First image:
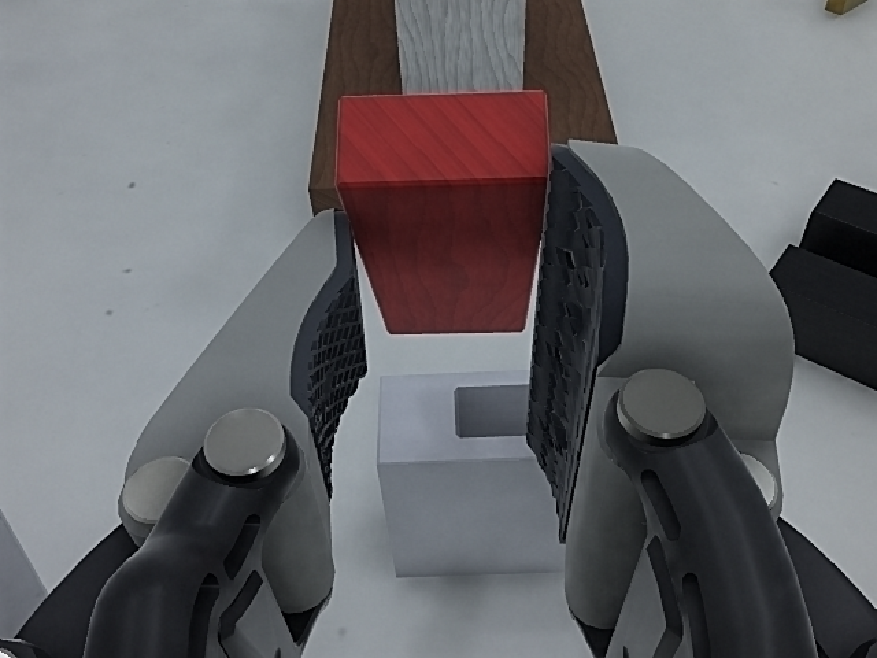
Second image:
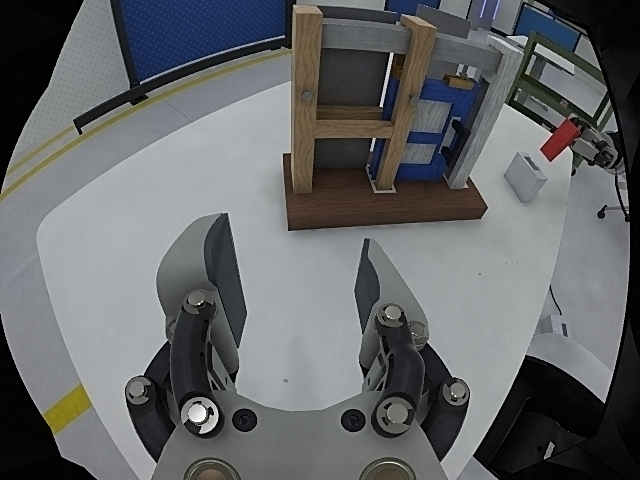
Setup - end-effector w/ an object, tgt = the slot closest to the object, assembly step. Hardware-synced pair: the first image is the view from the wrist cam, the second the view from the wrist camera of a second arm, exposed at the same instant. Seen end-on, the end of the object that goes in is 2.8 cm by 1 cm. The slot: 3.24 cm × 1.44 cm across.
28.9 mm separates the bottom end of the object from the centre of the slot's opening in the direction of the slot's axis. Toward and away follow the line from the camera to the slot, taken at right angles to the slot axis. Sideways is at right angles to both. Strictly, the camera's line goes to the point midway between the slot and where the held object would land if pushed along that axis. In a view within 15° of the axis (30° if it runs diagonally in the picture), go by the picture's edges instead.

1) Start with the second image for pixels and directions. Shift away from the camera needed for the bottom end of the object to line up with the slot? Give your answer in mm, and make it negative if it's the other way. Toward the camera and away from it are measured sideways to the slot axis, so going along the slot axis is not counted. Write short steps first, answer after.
The second image: bottom at (544, 155), slot at (531, 163)
The first image: bottom at (455, 323), slot at (525, 409)
Let g be the gap along the axis, d the offset away from the second image's camera, and s the offset to the right in the second image
s ≈ 11.8 mm
In the second image it looks 22.5 mm out along the axis: 0.91 g + 0.41 d - 0.01 s = 22.5
In the first image it looks 16.7 mm out along the axis: 0.6 g - 0.6 d - 0.53 s = 16.7
Solving: g = 29.0 mm, d = -9.2 mm
=> 9.2
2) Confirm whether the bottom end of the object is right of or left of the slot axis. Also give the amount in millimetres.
11.8 mm right
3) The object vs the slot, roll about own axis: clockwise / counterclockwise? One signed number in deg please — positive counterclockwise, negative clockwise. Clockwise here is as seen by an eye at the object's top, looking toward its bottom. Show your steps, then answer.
Across its bottom, its midline runs from (540, 149) to (549, 162)
Matched to the slot, that would run from (539, 149) to (550, 162)
So it's rolled about 2° clockwise
=> -2
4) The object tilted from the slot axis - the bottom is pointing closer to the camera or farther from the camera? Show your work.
If it were straight, the object would be seen about 69° from end-on
It's seen about 86° from end-on
Its top leans 86 - 69 = 17° farther from the camera, so its bottom points closer to the camera
=> Closer
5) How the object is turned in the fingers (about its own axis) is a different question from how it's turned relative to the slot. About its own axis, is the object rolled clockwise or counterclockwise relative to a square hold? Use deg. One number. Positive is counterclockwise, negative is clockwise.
0
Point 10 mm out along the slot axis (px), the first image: (527, 382)
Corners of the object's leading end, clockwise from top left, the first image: (387, 312), (524, 309), (525, 333), (387, 336)
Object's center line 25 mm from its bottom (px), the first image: (452, 272)
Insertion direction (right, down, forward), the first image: [0.04, 0.67, 0.74]
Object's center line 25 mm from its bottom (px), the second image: (555, 144)
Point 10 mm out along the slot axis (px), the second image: (534, 158)
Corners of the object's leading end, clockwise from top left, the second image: (539, 149), (540, 150), (550, 162), (549, 161)
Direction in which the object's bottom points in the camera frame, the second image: [-0.41, 0.57, 0.71]
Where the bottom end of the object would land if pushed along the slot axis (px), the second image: (536, 169)
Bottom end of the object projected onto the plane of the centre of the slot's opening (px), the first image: (459, 407)
